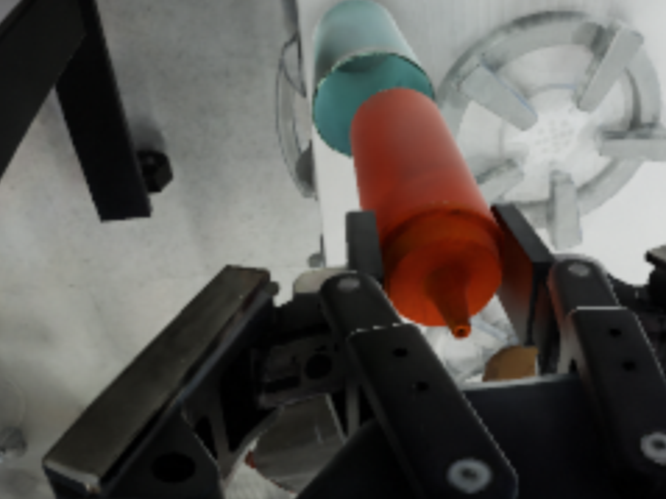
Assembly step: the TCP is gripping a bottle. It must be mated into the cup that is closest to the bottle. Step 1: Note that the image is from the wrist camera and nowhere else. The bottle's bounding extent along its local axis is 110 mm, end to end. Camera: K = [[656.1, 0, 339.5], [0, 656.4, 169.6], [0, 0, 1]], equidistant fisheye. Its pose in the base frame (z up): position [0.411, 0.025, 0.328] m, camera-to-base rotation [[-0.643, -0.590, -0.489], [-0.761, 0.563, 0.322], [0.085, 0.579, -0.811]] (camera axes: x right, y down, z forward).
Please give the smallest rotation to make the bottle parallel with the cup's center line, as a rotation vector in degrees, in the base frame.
[-4, -8, 0]

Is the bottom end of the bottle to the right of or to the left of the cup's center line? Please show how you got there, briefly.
Leading end at (396, 131), cup at (374, 108)
Gap along the axis ≈ 15.2 mm
Pushed straight in, it lands at (390, 110)
Its miss has a component of 15.4 px to the right
Scale that way ≈ 2.65 px/mm
Offset = 15.4 / 2.65 = 5.8 mm
Final answer: right

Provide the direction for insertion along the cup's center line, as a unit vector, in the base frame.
[0.00, 0.00, -1.00]

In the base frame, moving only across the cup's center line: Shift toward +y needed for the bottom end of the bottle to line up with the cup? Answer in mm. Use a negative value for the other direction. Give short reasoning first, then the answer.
Move to the right ≈ -5.8 mm, along [-0.42, -0.91, 0.00]
Move further from the camera ≈ -2.7 mm, along [-0.91, 0.42, 0.00]
y: -5.8 × -0.91 + -2.7 × 0.42 = 4.1 mm
Final answer: 4.1

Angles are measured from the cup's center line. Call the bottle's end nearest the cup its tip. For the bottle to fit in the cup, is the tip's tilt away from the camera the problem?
Yes

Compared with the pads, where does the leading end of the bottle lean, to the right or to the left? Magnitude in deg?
left, 1 degree

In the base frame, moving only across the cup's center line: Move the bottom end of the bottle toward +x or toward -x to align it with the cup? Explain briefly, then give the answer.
Move to the right ≈ -5.8 mm, along [-0.42, -0.91, 0.00]
Move further from the camera ≈ -2.7 mm, along [-0.91, 0.42, 0.00]
x: -5.8 × -0.42 + -2.7 × -0.91 = 4.9 mm
Final answer: +x
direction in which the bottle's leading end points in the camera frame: [-0.05, -0.45, 0.89]
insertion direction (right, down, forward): [-0.09, -0.58, 0.81]
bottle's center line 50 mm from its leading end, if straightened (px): (423, 221)
